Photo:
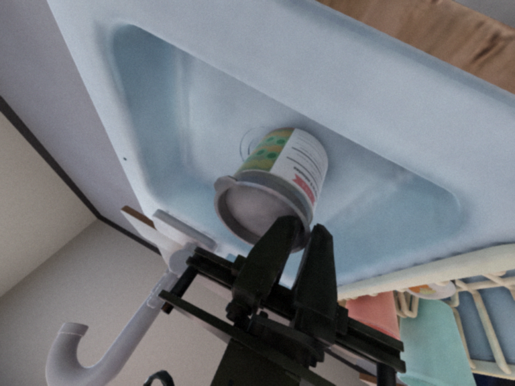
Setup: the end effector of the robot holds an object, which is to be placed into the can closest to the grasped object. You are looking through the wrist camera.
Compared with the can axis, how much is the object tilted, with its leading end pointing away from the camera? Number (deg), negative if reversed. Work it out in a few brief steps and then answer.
Leading end at (264, 211)
10 mm back along its center line: (258, 222)
If it were straight, that would be at (258, 222)
The difference has a component of 0.5 px toward the camera
At about 0.79 px/mm, that's 0.5 / 0.79 = 0.6 mm
Its tail end leans asin(0.6 / 10) = 3° that way, so its leading end points away from the camera
So: 3

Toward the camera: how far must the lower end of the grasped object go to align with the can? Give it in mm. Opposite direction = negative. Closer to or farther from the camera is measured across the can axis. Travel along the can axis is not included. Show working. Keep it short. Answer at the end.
Leading end at (264, 211), can at (267, 205)
Gap along the axis ≈ 4.8 mm
Pushed straight in, it lands at (266, 206)
Its miss has a component of 0.7 px away from the camera
Scale that way ≈ 0.84 px/mm
Offset = 0.7 / 0.84 = 0.8 mm
So: 0.8

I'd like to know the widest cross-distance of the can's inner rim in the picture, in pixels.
88 px

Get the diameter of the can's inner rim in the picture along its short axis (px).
53 px

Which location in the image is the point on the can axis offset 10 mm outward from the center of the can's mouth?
(261, 216)

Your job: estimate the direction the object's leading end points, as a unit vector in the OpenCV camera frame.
[0.39, -0.63, 0.67]

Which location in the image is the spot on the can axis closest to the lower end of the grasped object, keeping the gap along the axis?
(264, 210)

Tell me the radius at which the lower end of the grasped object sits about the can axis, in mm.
0.8 mm
